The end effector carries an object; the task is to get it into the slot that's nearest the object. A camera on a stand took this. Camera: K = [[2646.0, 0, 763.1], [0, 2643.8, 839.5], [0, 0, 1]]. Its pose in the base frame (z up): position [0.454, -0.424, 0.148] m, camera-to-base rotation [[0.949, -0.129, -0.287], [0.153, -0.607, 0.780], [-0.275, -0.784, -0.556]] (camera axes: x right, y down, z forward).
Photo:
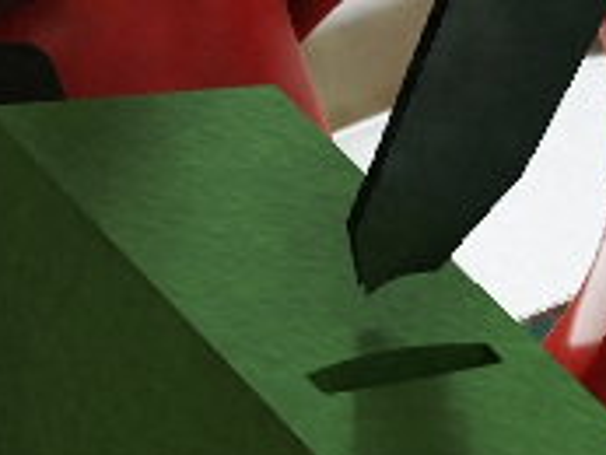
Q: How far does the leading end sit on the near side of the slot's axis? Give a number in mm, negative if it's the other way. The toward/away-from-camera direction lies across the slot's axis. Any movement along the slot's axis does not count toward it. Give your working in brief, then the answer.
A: Leading end at (395, 275), slot at (404, 364)
Gap along the axis ≈ 1.8 mm
Pushed straight in, it lands at (387, 297)
Its miss has a component of 56.8 px to the far side
Scale that way ≈ 7.77 px/mm
Offset = 56.8 / 7.77 = 7.3 mm
So: -7.3
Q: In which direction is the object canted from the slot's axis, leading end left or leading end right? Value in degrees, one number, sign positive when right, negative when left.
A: -4
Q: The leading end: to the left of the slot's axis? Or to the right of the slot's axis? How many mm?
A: 2.5 mm left
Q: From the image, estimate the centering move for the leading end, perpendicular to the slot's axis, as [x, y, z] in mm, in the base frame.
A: [2.5, -7.1, -2.0]
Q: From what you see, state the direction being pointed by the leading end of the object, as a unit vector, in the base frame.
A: [-0.67, 0.31, -0.67]
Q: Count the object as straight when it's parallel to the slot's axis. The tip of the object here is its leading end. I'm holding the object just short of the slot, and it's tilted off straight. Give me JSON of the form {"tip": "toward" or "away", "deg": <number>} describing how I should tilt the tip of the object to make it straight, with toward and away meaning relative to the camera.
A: {"tip": "toward", "deg": 19}
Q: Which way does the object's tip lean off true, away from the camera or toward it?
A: Away
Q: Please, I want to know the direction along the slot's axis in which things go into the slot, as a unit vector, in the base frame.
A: [-0.63, 0.00, -0.78]
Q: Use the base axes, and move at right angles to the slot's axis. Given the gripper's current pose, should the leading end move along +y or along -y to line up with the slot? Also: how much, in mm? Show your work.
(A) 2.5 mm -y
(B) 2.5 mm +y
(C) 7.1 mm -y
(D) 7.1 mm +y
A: Move right ≈ 2.5 mm, along [0.78, 0.09, -0.62]
Move to the far side ≈ -7.3 mm, along [-0.07, 1.00, 0.06]
y: 2.5 × 0.09 + -7.3 × 1.0 = -7.1 mm
So: C
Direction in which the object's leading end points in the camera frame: [-0.41, 0.43, 0.81]
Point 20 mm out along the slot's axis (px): (500, 103)
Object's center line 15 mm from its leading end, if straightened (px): (463, 83)
